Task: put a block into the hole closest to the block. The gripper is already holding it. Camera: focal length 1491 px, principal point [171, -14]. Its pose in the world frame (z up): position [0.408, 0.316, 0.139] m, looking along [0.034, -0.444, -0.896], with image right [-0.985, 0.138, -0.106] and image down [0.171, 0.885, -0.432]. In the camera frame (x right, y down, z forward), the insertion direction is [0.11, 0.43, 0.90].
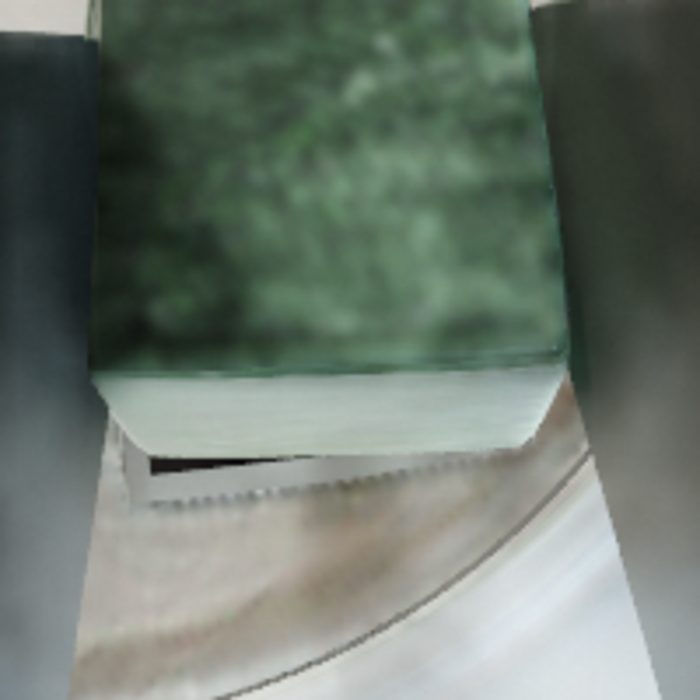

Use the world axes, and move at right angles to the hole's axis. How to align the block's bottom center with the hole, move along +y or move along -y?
-y
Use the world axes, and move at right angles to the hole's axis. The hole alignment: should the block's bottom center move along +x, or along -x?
+x
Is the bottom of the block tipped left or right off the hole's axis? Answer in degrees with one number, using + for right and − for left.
0.9
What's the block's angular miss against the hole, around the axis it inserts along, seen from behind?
7.5 degrees clockwise
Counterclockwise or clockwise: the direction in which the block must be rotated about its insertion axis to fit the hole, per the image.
counterclockwise
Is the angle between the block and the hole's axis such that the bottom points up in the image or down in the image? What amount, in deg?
1.3° down
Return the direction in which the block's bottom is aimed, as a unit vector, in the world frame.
[-0.01, 0.03, -1.00]
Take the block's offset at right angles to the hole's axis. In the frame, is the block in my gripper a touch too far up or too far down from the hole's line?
down
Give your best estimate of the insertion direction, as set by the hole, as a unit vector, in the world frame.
[0.00, 0.00, -1.00]
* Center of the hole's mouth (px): [302, 287]
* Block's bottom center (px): [324, 269]
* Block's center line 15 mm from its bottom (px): [318, 210]
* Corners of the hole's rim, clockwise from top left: [84, 145], [457, 82], [547, 446], [128, 514]
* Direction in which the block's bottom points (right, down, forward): [0.12, 0.45, 0.88]
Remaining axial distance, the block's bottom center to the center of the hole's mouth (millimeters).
Unclear from nearly end-on: probably 9 to 24 mm. A side view would settle it.
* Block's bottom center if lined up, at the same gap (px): [296, 235]
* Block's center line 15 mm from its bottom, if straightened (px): [321, 215]
